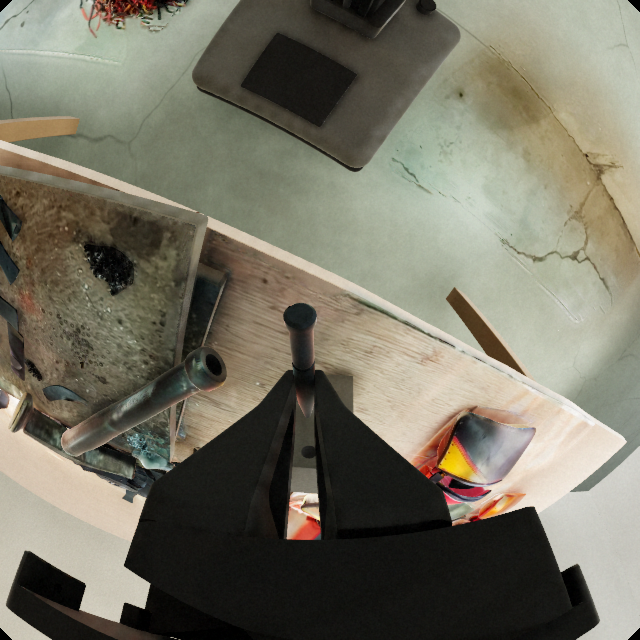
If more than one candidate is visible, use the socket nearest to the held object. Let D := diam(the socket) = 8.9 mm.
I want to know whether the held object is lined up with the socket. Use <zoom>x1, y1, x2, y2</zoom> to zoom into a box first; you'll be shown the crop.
<zoom>250, 370, 380, 500</zoom>
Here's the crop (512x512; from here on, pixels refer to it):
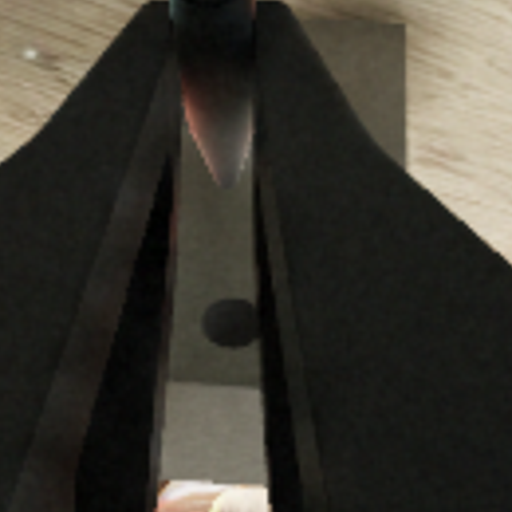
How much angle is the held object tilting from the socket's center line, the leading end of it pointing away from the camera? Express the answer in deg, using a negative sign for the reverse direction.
21
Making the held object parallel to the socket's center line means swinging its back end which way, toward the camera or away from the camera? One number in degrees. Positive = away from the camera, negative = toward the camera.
21
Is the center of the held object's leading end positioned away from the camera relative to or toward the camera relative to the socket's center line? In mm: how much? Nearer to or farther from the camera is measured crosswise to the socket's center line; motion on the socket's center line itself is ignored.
Toward, 0.1 mm
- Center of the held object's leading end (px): (226, 177)
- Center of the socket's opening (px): (232, 322)
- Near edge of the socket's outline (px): (233, 348)
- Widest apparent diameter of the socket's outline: 63 px
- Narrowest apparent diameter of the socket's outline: 51 px
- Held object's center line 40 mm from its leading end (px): (215, 32)
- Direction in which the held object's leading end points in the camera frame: [-0.01, 0.61, 0.79]
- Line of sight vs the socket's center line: 34°
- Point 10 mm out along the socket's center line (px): (230, 283)
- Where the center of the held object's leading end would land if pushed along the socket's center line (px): (232, 323)
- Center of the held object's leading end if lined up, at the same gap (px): (227, 177)
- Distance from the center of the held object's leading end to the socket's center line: 0.1 mm
